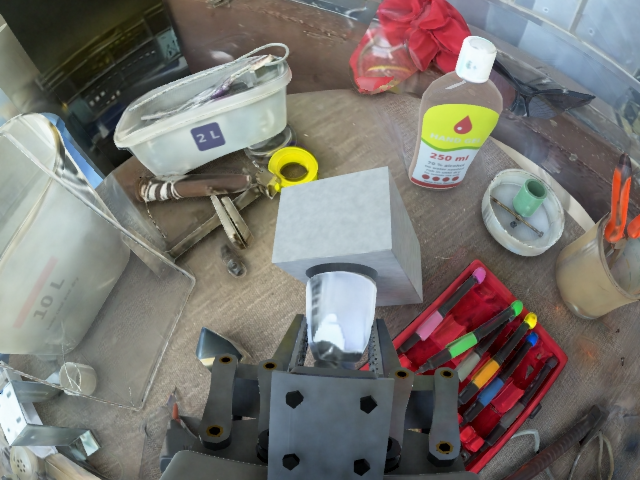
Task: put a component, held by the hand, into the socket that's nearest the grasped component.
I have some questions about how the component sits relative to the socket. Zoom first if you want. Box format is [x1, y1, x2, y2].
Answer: [270, 250, 410, 390]
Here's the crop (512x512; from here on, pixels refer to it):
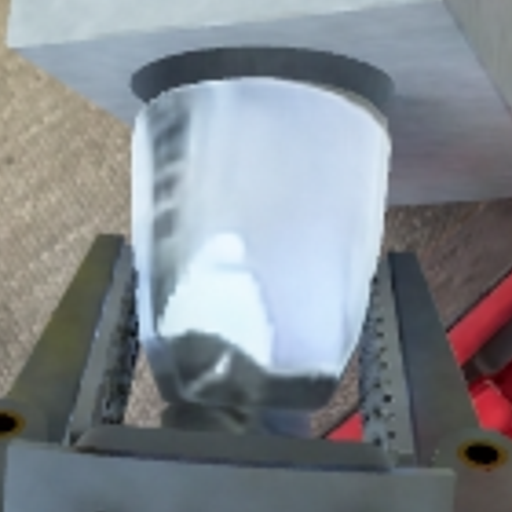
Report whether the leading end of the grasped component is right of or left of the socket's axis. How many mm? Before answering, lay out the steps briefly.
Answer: Leading end at [261, 114], socket at [261, 90]
Gap along the axis ≈ 2.9 mm
Pushed straight in, it lands at [262, 98]
Its miss has a component of 1.2 px right
Scale that way ≈ 5.92 px/mm
Offset = 1.2 / 5.92 = 0.2 mm
So: right, 0.2 mm
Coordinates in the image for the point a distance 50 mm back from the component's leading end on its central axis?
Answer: [248, 410]
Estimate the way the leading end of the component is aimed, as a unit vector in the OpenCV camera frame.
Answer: [0.06, -0.90, 0.43]
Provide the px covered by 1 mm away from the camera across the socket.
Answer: 1.9
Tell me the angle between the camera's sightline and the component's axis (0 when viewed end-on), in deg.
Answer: 72°
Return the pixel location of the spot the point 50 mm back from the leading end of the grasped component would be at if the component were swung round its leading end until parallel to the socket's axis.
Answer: [247, 410]
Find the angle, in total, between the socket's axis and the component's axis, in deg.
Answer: 1°
